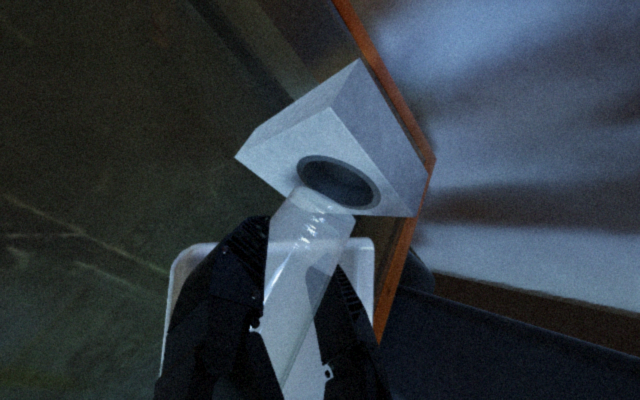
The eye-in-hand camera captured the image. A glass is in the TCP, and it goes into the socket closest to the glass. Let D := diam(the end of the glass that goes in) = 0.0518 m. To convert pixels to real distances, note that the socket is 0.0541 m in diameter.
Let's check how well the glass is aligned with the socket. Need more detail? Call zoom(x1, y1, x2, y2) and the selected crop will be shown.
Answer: zoom(140, 80, 460, 400)
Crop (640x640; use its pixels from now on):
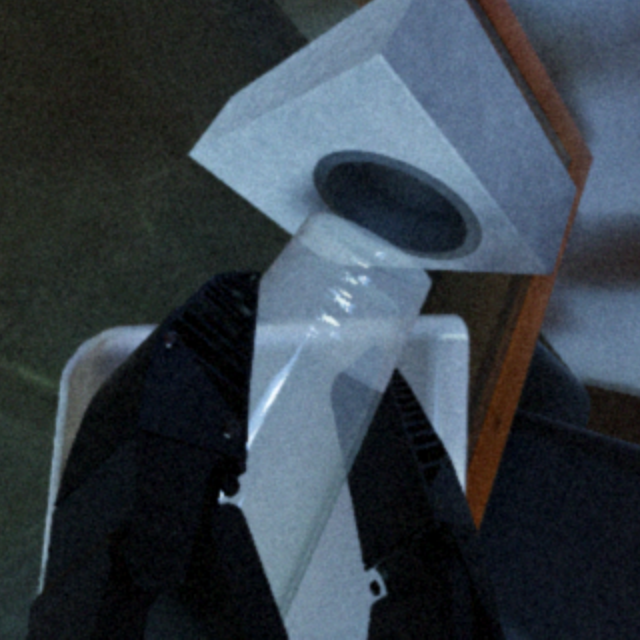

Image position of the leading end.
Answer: x=370, y=248

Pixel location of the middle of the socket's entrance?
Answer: x=392, y=212

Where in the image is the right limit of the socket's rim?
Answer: x=461, y=245

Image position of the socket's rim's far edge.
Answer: x=379, y=238

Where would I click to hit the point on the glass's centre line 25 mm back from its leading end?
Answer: x=334, y=310

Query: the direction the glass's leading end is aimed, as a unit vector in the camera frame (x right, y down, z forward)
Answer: [0.50, -0.84, 0.22]

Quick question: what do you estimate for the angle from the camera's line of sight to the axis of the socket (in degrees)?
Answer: 63

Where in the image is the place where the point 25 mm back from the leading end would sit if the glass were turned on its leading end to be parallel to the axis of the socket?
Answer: x=339, y=312

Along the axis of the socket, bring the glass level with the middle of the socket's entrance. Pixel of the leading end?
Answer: x=386, y=215

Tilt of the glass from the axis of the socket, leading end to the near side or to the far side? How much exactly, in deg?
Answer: 9 degrees to the near side

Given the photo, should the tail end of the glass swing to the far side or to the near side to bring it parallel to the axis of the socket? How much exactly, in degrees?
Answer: 9 degrees to the near side

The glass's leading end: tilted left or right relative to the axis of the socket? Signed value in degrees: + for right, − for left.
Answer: 4

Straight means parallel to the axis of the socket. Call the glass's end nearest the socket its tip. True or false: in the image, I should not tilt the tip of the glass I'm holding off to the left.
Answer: False

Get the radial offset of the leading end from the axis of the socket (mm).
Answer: 4.4
